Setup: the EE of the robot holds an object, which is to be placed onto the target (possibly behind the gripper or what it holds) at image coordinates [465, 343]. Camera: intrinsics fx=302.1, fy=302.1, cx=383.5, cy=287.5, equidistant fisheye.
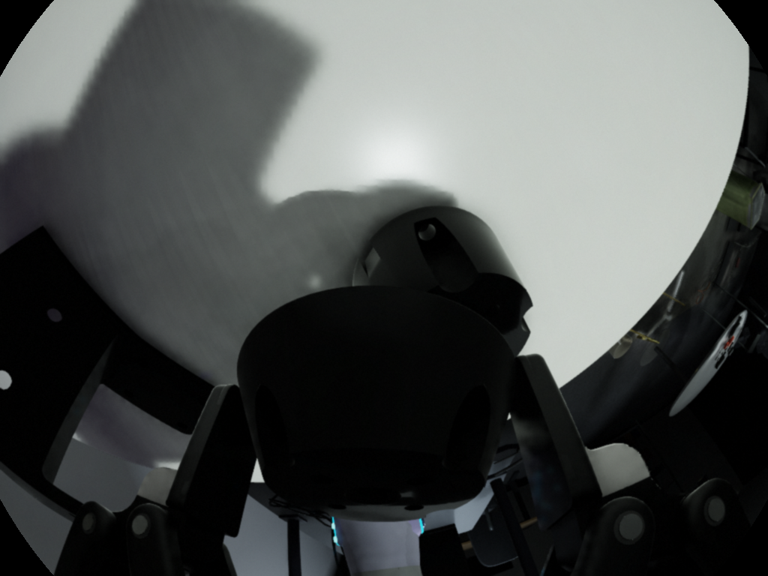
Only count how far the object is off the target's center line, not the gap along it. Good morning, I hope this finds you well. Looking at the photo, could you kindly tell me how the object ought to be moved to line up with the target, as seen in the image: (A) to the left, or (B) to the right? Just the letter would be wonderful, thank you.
B
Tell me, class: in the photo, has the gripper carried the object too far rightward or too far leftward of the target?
It has carried it too far leftward.
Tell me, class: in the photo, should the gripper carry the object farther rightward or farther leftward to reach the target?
It should carry it farther rightward.
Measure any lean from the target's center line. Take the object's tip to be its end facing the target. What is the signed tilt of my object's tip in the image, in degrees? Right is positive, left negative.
9°
